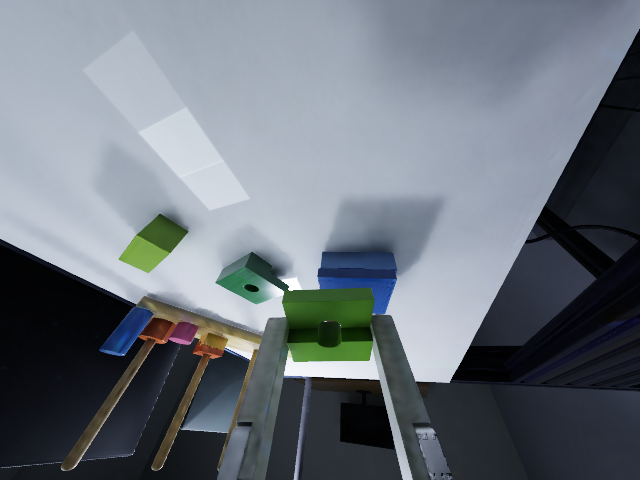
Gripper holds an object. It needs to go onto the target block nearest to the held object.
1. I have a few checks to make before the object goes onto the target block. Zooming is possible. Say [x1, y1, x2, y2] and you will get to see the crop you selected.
[140, 110, 440, 410]
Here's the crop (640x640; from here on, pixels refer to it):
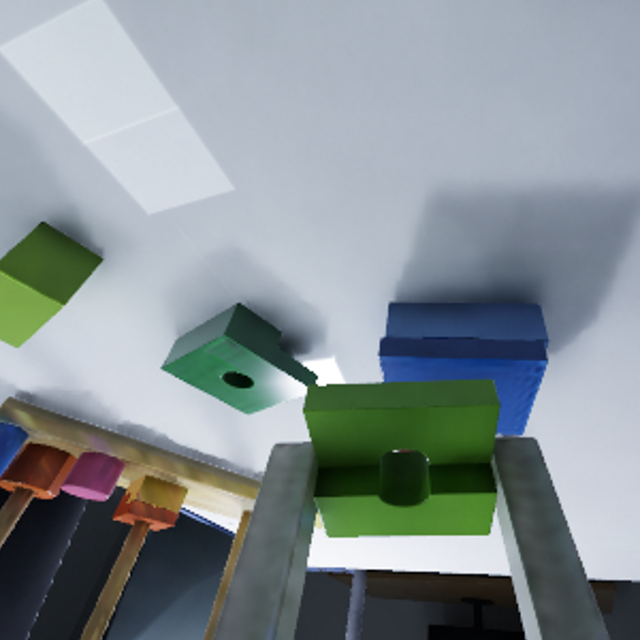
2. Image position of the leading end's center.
(402,438)
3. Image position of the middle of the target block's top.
(458,399)
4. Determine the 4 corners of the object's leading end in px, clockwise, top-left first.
(307,384), (494,378), (480,481), (332,484)
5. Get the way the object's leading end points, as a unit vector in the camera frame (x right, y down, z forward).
[0.01, -0.57, 0.82]
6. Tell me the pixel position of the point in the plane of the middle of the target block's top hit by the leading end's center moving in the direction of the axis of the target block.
(407,358)
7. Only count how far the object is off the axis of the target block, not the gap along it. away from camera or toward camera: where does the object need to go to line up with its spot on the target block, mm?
away from camera, 34 mm
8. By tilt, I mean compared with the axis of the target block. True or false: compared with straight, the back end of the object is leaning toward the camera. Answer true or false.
true
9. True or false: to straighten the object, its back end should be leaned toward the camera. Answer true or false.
false
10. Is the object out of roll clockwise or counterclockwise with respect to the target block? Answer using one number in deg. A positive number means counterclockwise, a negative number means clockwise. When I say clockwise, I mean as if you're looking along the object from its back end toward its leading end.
-1
